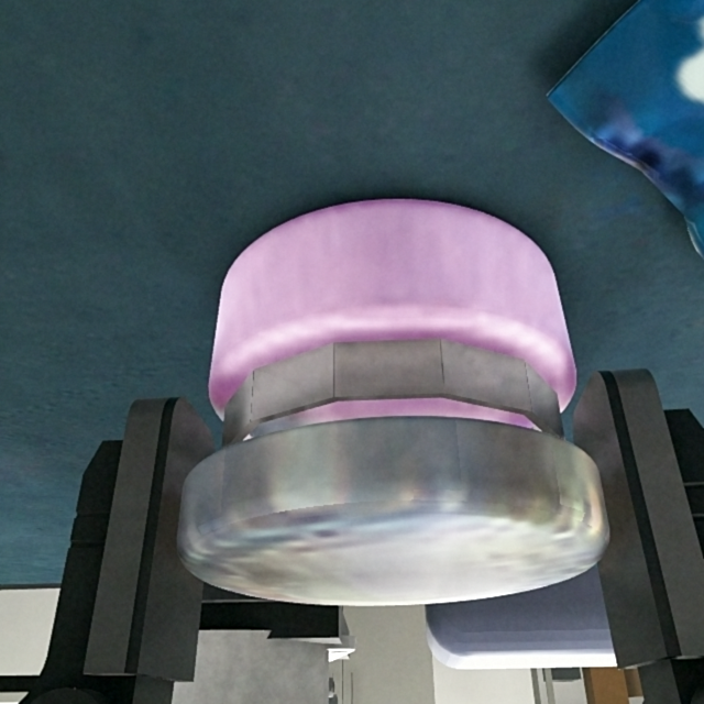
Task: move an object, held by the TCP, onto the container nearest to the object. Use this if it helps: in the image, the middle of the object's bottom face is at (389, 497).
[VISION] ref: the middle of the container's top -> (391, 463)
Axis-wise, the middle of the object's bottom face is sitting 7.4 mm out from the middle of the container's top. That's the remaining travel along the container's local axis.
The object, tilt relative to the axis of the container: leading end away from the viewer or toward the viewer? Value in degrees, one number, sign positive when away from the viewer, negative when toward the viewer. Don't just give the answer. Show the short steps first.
If it were straight, the object would be seen about 74° from end-on
It's seen about 73° from end-on
Its tail end leans 74 - 73 = 1° toward the viewer, so its leading end points away from the viewer
So: 1
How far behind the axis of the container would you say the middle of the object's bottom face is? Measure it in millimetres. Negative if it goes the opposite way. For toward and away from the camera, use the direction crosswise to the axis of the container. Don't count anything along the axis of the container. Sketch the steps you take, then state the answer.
Leading end at (389, 497), container at (391, 463)
Gap along the axis ≈ 7.4 mm
Pushed straight on, it lands at (387, 450)
Its miss has a component of 13.0 px toward the viewer
Scale that way ≈ 2.13 px/mm
Offset = 13.0 / 2.13 = 6.1 mm
So: -6.1
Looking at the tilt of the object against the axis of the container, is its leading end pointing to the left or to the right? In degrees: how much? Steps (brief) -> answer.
Leading end at (389, 497)
10 mm back along its center line: (392, 566)
If it were straight, that would be at (392, 566)
The difference has a component of 0.8 px to the right
At about 7.07 px/mm, that's 0.8 / 7.07 = 0.1 mm
Its tail end leans asin(0.1 / 10) = 1° that way, so its leading end points to the left
So: Left, 1 deg
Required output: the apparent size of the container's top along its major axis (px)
339 px
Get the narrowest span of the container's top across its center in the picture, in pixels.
113 px
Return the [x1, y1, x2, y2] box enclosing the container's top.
[222, 393, 560, 507]
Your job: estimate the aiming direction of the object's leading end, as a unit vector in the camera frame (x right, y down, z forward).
[-0.02, -0.87, 0.49]
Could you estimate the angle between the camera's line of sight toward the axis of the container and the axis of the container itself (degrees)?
71 deg
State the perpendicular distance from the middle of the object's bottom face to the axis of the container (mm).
6.1 mm
